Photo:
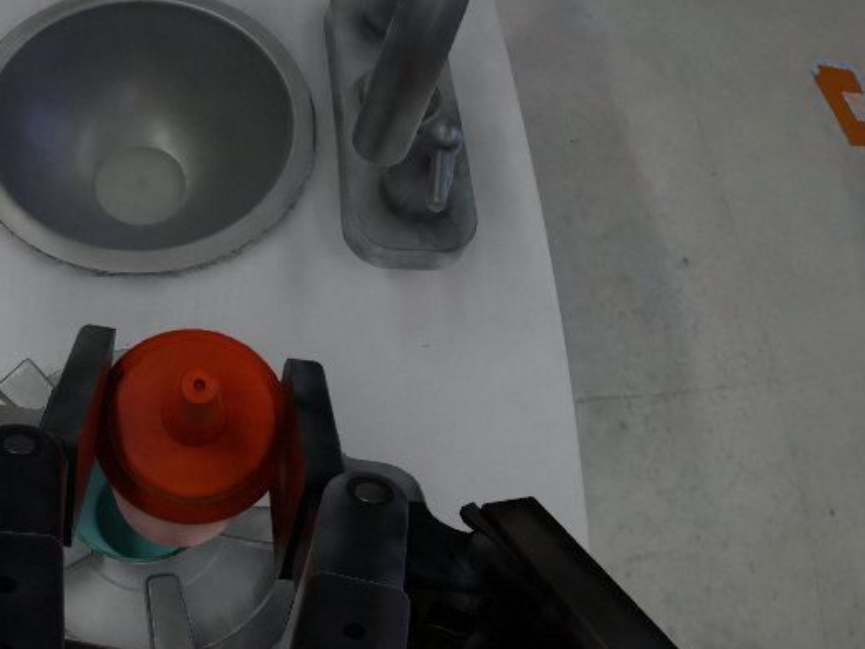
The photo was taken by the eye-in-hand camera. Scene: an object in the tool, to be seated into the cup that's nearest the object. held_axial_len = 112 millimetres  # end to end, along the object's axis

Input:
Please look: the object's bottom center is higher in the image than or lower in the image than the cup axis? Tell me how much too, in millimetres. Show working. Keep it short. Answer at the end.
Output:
Bottom at [178, 483], cup at [139, 477]
Gap along the axis ≈ 7.9 mm
Pushed straight in, it lands at [177, 489]
Its miss has a component of 10.9 px down in the image
Scale that way ≈ 3.45 px/mm
Offset = 10.9 / 3.45 = 3.2 mm
So: Lower, 3.2 mm
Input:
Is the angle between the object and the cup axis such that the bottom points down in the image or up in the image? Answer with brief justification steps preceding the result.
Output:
Bottom at [178, 483]
50 mm back along its center line: [185, 455]
If it were straight, that would be at [183, 439]
The difference has a component of 15.9 px down in the image
At about 4.49 px/mm, that's 15.9 / 4.49 = 3.5 mm
Its tail end leans asin(3.5 / 50) = 4° that way, so its bottom points up in the image
So: Up
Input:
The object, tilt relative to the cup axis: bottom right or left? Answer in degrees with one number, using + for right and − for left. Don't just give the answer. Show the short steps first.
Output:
Bottom at [178, 483]
50 mm back along its center line: [185, 455]
If it were straight, that would be at [183, 439]
The difference has a component of 2.2 px right
At about 4.66 px/mm, that's 2.2 / 4.66 = 0.5 mm
Its tail end leans asin(0.5 / 50) = 1° that way, so its bottom points left
So: -1
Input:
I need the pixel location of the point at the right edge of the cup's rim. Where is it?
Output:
[221, 478]
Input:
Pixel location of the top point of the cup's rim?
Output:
[141, 399]
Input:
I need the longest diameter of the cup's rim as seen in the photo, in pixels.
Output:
165 px
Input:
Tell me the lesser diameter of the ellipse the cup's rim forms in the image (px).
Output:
157 px
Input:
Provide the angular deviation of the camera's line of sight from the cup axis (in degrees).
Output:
12°
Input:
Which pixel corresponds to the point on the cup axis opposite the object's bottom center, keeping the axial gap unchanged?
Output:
[138, 471]
